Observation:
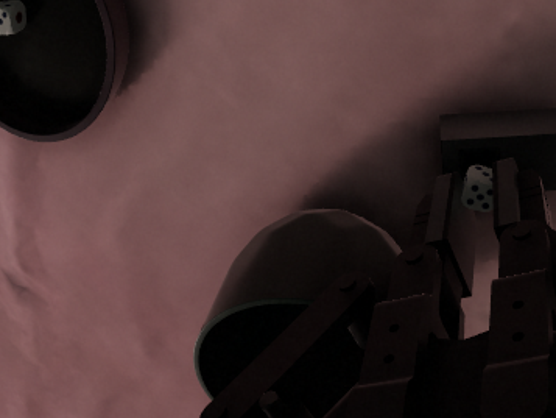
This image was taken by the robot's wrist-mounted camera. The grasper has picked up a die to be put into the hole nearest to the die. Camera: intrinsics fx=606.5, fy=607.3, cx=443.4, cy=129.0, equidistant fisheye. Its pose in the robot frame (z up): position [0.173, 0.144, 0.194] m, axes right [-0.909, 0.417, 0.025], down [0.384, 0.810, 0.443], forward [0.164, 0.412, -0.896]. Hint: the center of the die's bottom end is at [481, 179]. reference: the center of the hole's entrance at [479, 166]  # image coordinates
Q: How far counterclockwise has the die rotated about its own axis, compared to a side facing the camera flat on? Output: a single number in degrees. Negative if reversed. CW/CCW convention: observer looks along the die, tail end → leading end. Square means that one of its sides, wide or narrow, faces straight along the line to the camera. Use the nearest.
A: -13
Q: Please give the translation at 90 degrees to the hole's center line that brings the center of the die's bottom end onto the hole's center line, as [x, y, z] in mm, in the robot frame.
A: [-0.2, -0.2, 0.0]
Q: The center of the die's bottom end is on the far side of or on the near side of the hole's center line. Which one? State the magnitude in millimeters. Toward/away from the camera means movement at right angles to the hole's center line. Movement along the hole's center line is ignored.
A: Far side, 0.3 mm
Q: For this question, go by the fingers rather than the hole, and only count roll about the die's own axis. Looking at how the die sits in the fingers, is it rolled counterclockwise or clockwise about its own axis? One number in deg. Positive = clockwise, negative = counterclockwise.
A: 33
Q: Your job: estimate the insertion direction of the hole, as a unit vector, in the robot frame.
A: [0.00, 0.00, -1.00]
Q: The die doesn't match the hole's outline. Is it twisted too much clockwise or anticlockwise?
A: clockwise
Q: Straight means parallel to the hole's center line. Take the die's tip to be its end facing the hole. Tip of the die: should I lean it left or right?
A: Left.
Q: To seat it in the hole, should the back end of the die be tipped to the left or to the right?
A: right
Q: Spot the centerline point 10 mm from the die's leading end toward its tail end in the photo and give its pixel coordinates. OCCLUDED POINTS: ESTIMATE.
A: [480, 196]
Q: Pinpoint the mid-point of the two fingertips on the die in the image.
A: [484, 202]
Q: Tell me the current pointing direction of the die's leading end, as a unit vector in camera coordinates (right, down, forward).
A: [0.09, -0.42, 0.90]
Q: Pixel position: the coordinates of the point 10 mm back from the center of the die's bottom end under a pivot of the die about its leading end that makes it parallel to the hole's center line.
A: [484, 196]
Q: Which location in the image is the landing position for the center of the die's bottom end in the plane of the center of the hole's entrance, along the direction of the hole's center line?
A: [479, 166]
